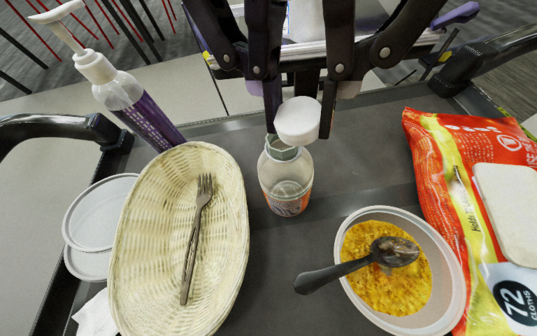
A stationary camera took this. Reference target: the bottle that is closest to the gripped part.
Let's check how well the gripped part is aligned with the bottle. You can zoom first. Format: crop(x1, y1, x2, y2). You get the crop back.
crop(250, 80, 370, 200)
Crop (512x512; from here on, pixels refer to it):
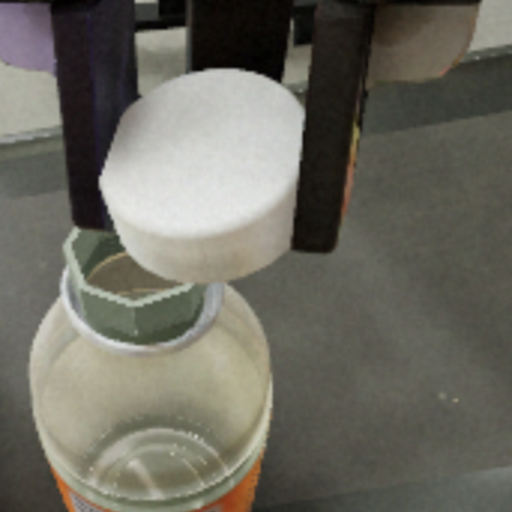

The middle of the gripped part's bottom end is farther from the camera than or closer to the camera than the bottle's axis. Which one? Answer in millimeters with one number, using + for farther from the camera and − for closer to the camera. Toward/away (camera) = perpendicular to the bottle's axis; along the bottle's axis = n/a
-1

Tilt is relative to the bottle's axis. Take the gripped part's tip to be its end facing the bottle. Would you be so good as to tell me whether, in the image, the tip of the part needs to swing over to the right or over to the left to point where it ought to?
It needs to swing 10° over to the left.

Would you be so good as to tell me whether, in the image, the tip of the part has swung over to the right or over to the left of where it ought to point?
It has swung 10° over to the right.

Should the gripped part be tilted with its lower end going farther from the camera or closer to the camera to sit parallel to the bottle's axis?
closer

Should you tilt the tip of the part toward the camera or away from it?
toward

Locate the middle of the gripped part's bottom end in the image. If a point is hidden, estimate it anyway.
[211, 200]

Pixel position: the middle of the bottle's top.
[138, 244]

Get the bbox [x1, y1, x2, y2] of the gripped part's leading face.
[116, 123, 314, 284]

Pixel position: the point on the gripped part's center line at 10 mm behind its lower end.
[203, 162]

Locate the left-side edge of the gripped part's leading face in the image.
[116, 213]

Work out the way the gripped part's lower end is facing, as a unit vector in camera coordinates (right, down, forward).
[0.29, 0.41, 0.86]

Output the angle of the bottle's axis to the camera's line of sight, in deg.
39°

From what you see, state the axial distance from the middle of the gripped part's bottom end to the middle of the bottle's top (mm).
13 mm

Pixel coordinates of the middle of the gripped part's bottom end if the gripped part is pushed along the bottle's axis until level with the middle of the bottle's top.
[208, 246]
